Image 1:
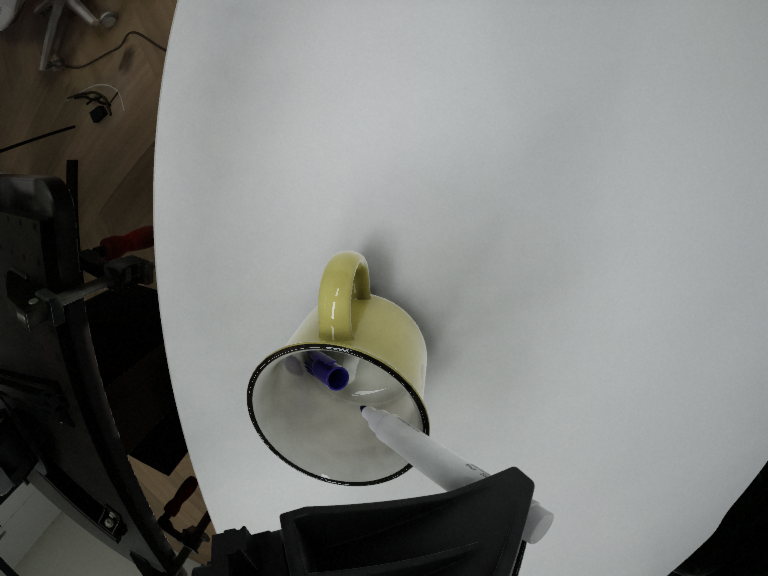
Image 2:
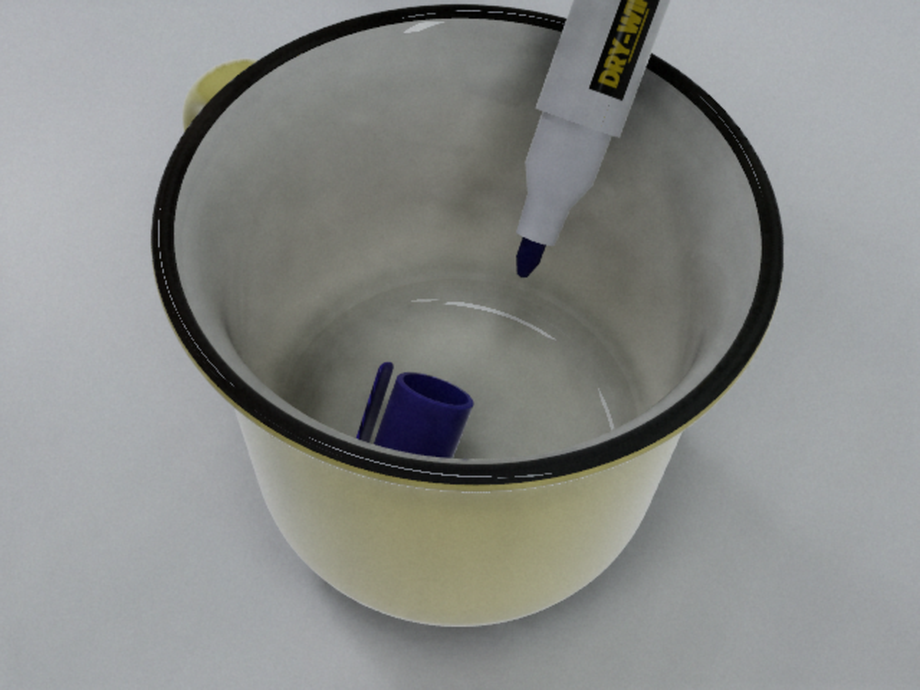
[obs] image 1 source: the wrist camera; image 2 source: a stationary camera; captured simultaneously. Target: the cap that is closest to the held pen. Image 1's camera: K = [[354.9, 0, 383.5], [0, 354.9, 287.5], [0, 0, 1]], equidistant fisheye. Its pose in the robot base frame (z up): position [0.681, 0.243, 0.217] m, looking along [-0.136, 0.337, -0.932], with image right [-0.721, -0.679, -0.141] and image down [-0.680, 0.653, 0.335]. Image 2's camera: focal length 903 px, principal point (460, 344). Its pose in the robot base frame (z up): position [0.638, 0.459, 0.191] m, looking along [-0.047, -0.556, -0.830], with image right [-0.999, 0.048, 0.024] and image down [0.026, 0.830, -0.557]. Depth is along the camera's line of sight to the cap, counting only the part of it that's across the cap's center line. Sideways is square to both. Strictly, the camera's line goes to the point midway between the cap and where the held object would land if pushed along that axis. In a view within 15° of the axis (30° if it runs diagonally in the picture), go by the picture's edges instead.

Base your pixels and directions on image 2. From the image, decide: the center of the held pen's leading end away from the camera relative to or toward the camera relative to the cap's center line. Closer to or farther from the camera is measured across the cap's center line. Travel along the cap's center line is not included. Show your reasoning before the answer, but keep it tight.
Image 2: leading end at (521, 277), cap at (435, 389)
Image 1: leading end at (361, 406), cap at (338, 379)
Let g be the gap along the axis, d the offset away from image 2's camera, and s the offset to the right in image 2
s ≈ 7.5 mm
In image 2 it looks 24.0 mm out along the axis: 0.95 g + 0.31 d - 0.01 s = 24.0
In image 1 it looks 5.9 mm across the axis (down is positive): -0.96 d + 0.27 s = 5.9
Solving: g = 26.7 mm, d = -4.0 mm
Final answer: Toward
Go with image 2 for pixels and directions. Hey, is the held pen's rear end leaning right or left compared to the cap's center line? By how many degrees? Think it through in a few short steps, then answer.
Leading end at (521, 277)
30 mm back along its center line: (580, 114)
If it were straight, that would be at (583, 115)
The difference has a component of 3.1 px left
At about 5.87 px/mm, that's 3.1 / 5.87 = 0.5 mm
Its rear end leans asin(0.5 / 30) = 1° that way, so its leading end points right
Final answer: Left, 1°
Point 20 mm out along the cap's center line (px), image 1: (353, 389)
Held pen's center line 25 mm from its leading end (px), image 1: (384, 424)
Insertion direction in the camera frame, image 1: [-0.55, -0.09, 0.83]
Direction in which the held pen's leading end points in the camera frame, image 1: [-0.53, -0.09, 0.85]
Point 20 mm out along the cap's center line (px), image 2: (471, 292)
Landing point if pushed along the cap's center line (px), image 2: (471, 409)
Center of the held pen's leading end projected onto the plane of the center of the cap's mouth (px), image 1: (339, 391)
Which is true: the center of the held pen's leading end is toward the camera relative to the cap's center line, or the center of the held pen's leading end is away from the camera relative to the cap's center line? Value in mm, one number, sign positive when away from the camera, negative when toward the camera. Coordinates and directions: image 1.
+6.3
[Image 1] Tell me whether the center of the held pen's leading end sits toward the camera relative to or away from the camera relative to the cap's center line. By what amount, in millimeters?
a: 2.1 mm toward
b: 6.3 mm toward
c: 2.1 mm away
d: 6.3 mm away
d
